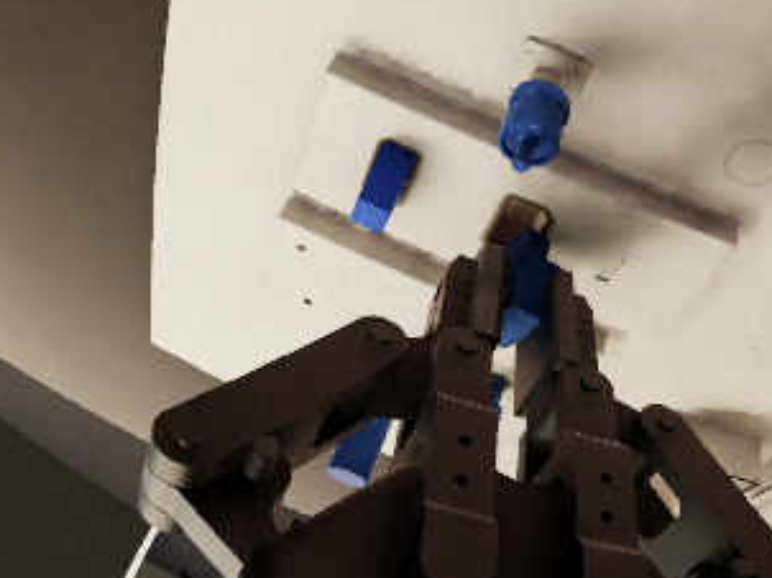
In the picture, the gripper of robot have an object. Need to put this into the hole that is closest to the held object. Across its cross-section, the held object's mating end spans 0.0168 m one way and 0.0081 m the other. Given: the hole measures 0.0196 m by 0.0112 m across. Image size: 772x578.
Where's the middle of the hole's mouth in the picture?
[518, 228]
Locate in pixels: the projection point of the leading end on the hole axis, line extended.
[515, 236]
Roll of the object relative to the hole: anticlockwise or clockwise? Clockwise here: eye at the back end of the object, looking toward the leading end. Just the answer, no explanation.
clockwise
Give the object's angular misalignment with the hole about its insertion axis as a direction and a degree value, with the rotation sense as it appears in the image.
clockwise 14 deg
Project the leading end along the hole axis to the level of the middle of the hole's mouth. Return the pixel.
[526, 237]
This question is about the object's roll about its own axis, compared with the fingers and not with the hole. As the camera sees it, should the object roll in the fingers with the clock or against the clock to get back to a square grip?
against the clock
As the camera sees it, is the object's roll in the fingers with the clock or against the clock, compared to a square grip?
with the clock
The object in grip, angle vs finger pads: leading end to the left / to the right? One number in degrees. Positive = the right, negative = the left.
0
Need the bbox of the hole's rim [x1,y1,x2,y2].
[488, 198, 547, 252]
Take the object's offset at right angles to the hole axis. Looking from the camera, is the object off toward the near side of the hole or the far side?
Far side
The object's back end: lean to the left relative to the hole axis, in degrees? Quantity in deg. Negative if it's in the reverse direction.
-4
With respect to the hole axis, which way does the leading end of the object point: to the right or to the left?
left
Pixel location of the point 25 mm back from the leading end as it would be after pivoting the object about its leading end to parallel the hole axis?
[503, 318]
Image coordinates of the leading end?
[524, 245]
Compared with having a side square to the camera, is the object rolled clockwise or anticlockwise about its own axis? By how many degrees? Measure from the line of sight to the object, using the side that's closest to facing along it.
clockwise, 29 degrees
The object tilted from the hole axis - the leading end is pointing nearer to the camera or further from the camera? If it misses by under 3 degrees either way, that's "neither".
nearer
